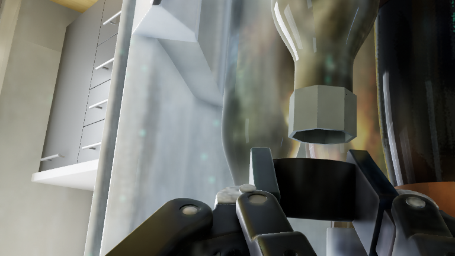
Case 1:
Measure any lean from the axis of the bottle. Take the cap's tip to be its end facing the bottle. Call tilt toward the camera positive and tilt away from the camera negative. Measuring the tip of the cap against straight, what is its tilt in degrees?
+5°
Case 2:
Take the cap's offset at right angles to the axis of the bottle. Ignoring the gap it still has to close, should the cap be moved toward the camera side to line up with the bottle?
No
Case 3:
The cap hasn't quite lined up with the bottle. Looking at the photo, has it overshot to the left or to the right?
It has overshot to the left.
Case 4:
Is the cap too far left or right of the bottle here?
left
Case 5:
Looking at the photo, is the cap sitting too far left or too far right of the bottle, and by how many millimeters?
Too far left, 3 mm
